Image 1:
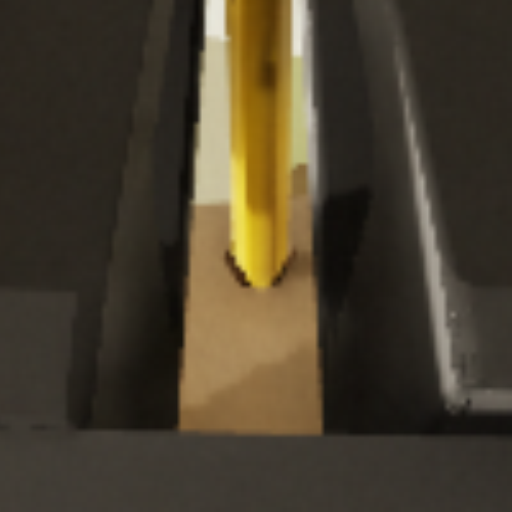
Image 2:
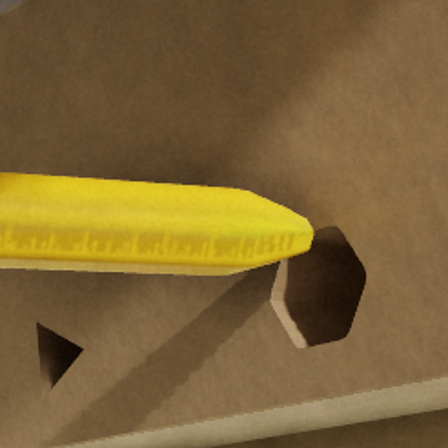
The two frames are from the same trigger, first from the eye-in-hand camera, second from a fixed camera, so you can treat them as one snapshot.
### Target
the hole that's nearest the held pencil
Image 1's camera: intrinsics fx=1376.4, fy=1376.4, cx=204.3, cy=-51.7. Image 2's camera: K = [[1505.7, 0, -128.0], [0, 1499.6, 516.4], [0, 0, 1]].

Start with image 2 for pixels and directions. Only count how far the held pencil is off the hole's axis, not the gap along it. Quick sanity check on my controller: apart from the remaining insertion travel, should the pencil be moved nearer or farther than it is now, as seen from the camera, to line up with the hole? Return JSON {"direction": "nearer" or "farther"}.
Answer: {"direction": "nearer"}

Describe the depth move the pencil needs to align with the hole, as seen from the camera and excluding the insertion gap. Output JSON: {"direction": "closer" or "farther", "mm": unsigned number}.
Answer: {"direction": "closer", "mm": 1}

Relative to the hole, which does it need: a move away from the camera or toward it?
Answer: toward

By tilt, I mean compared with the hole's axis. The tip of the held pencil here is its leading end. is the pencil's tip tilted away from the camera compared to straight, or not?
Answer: no

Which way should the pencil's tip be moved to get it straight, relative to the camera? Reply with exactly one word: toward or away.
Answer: away

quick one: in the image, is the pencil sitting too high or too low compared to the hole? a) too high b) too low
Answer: a
